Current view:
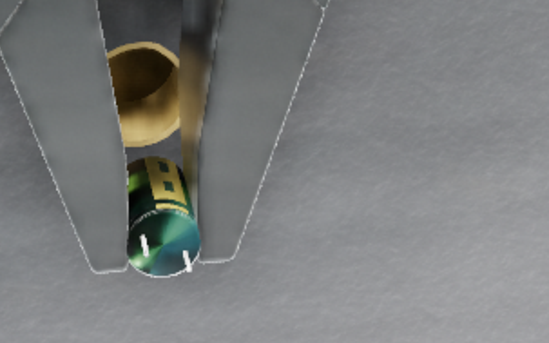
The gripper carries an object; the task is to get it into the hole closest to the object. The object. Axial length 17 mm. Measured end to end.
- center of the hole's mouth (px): [136, 94]
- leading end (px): [150, 188]
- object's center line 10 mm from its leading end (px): [160, 230]
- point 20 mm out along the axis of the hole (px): [157, 172]
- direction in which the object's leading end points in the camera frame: [-0.17, -0.41, 0.90]
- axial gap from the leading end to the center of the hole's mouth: 15 mm
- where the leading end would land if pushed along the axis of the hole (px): [134, 129]
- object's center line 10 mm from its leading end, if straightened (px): [160, 229]

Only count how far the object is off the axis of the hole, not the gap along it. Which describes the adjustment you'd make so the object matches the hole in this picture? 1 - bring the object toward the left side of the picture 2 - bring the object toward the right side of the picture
2

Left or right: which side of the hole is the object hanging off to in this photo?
left

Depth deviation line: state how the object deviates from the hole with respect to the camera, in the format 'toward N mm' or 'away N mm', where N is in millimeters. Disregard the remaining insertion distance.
away 4 mm
